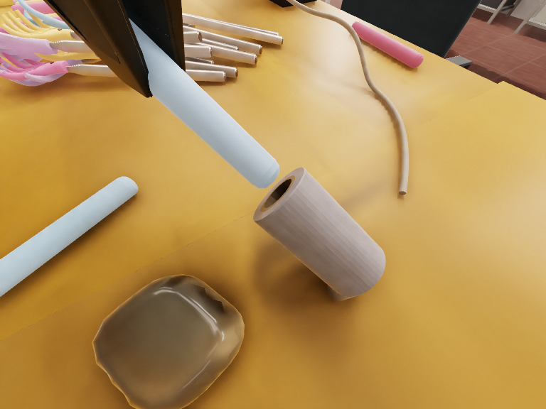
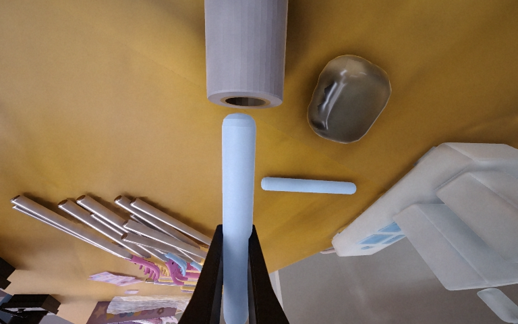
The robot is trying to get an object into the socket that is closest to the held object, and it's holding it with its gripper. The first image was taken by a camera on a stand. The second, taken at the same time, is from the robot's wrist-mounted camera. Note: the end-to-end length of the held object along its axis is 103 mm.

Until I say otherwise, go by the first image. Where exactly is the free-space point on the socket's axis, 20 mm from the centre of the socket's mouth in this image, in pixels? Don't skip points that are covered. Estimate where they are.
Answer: (239, 157)
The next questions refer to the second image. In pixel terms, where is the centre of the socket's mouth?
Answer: (245, 102)
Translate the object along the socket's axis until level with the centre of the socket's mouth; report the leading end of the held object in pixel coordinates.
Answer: (239, 101)
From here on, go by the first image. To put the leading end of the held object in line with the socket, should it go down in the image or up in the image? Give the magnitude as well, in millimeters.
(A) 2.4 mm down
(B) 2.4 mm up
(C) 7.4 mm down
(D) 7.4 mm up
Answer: A
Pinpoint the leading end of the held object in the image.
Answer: (273, 181)
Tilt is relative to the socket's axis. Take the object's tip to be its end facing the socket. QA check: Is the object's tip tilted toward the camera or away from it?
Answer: The tip is tilted 2° toward the camera.
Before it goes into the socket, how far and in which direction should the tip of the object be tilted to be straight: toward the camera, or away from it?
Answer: 2° away from the camera
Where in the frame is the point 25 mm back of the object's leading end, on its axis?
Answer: (224, 135)
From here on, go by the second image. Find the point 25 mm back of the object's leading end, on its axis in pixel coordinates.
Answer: (238, 174)
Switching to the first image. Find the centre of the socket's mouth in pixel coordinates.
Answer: (277, 193)
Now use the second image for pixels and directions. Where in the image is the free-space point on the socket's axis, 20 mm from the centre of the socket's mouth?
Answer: (245, 152)
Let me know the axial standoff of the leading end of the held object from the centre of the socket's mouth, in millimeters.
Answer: 4.4
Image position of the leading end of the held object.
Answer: (239, 113)
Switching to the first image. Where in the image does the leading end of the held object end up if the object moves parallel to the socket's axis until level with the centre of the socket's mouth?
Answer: (281, 188)
